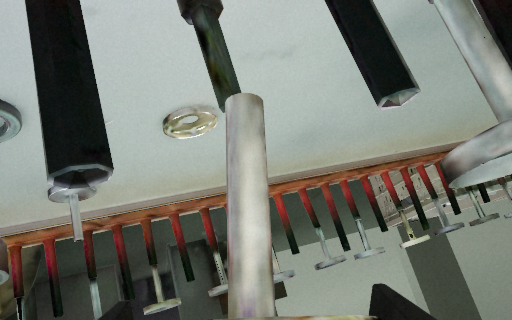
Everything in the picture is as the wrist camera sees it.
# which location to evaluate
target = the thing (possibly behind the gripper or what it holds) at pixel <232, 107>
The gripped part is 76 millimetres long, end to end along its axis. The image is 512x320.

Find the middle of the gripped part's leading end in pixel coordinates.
(244, 103)
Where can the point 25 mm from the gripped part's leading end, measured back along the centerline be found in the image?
(246, 174)
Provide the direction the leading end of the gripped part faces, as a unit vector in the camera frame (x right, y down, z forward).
[-0.04, -0.91, 0.41]
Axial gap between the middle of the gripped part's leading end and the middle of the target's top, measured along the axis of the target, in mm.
2.4 mm
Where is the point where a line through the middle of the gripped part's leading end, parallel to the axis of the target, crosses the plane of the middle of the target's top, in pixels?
(242, 97)
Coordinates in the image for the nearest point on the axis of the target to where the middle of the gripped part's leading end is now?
(234, 114)
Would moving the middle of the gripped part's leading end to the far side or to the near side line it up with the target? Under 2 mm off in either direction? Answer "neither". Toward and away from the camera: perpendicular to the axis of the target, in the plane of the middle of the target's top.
Far side
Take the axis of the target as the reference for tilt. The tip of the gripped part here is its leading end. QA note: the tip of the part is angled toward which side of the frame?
Right
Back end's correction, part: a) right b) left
a
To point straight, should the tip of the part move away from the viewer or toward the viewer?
toward
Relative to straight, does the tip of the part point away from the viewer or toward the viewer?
away
